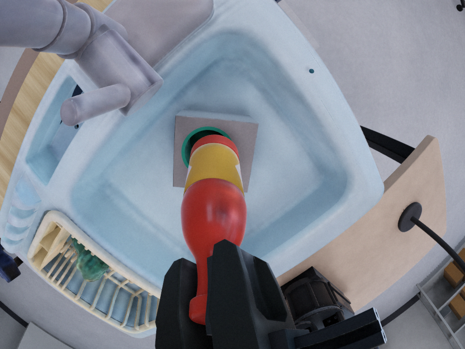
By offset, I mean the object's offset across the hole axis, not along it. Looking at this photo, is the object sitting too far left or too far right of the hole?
It's sitting too far right.

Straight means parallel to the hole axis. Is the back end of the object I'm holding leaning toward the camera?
No.
